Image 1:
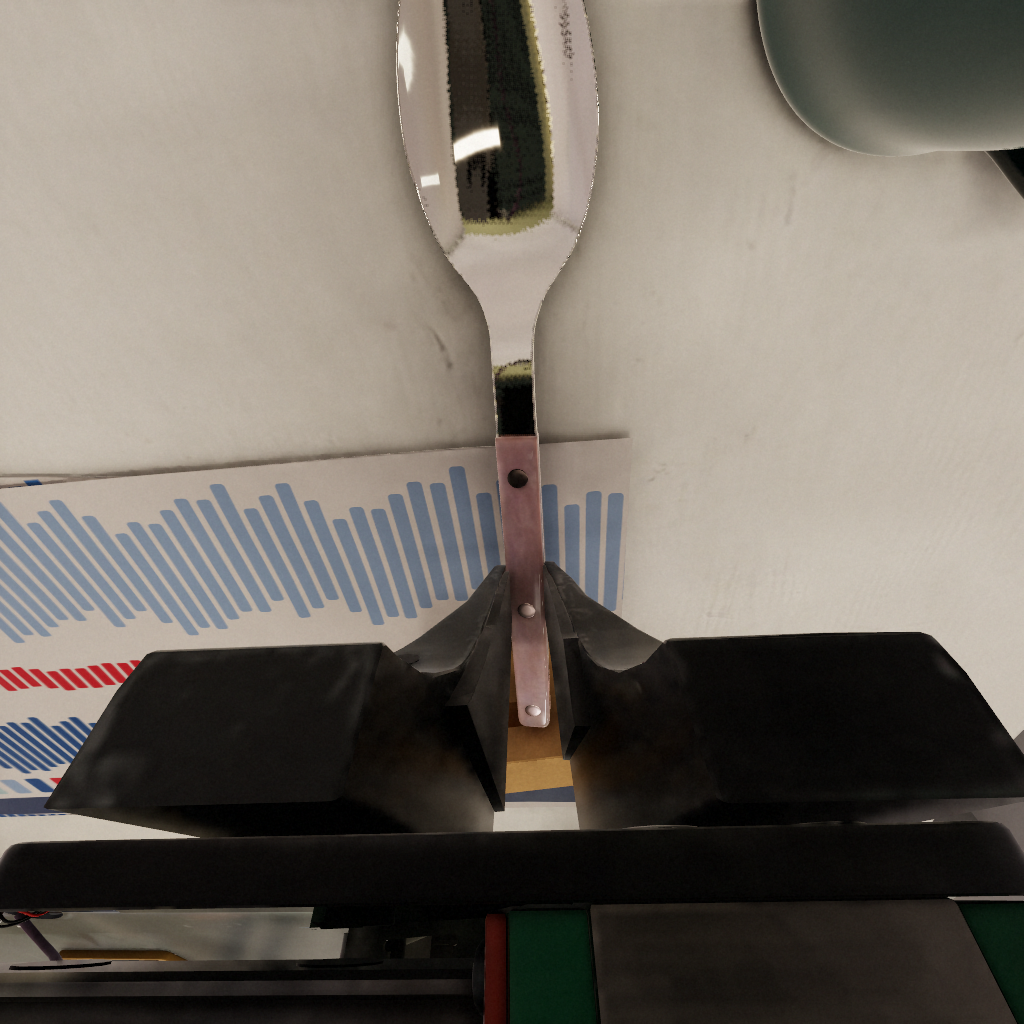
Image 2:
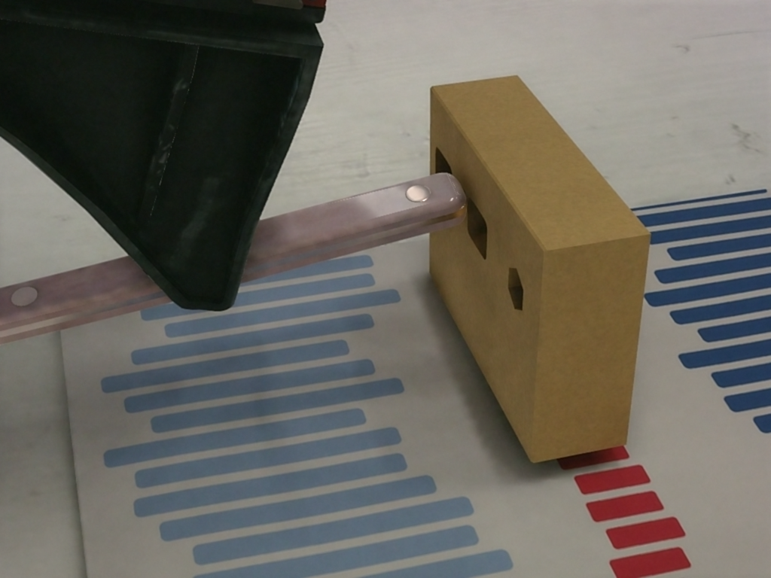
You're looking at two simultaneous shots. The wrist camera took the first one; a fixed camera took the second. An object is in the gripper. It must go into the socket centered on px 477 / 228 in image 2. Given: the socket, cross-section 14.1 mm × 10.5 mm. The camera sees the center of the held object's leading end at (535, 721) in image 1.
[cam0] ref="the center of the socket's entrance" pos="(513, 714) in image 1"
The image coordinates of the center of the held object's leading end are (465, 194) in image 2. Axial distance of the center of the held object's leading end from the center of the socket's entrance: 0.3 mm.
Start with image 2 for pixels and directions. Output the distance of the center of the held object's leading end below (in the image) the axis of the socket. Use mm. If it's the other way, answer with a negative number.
-8.1
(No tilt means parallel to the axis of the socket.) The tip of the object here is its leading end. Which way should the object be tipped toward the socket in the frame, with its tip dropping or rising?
dropping
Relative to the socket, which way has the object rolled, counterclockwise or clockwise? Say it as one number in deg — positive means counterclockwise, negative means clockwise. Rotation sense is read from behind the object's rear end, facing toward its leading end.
-11.2
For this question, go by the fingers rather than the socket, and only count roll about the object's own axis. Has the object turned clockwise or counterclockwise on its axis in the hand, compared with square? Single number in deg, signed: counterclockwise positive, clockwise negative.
-7.2
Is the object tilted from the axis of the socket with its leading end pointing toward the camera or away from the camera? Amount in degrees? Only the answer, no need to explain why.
Toward, 6.2°
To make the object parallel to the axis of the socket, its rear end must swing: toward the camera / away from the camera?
Toward
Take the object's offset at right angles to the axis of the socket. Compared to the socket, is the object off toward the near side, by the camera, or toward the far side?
Toward the far side, 4.8 mm.
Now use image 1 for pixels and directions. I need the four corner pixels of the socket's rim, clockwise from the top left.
(495, 704), (529, 700), (532, 724), (496, 729)
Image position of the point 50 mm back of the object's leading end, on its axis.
(528, 619)
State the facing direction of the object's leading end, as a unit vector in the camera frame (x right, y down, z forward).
[0.07, 0.90, 0.43]
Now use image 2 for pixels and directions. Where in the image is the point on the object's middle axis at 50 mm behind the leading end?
(257, 249)
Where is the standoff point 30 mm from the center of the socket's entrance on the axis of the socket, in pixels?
(350, 247)
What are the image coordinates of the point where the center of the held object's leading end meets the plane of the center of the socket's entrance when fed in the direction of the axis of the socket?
(466, 194)
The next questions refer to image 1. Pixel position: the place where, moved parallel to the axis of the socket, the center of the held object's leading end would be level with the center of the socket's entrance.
(535, 722)
